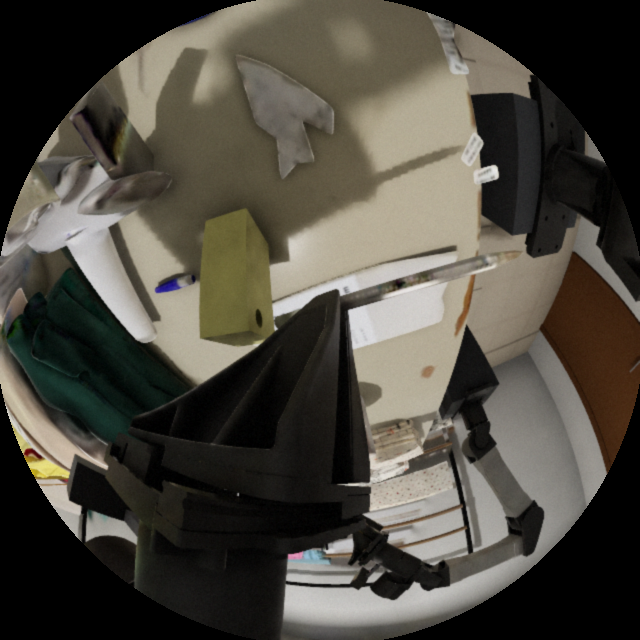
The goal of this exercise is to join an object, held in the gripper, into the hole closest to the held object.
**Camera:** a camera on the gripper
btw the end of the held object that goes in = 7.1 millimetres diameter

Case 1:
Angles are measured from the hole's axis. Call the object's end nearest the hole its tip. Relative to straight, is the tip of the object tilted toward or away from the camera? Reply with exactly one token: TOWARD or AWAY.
AWAY
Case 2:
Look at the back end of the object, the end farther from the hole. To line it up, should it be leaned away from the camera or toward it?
Away
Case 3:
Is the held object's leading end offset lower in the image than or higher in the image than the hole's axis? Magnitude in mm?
4.0 mm lower
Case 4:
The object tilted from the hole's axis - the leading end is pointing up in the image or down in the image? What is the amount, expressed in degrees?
7° down
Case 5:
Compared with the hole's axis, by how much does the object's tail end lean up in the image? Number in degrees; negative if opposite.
7
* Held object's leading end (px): (278, 322)
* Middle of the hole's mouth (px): (259, 318)
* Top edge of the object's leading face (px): (276, 316)
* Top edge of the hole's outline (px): (257, 308)
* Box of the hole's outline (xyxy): [255, 308, 262, 327]
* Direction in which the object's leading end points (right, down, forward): [-0.88, 0.25, 0.40]
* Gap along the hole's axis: 9.8 mm
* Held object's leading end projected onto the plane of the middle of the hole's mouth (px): (261, 325)
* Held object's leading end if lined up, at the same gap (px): (276, 315)
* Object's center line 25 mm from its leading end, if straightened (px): (325, 315)
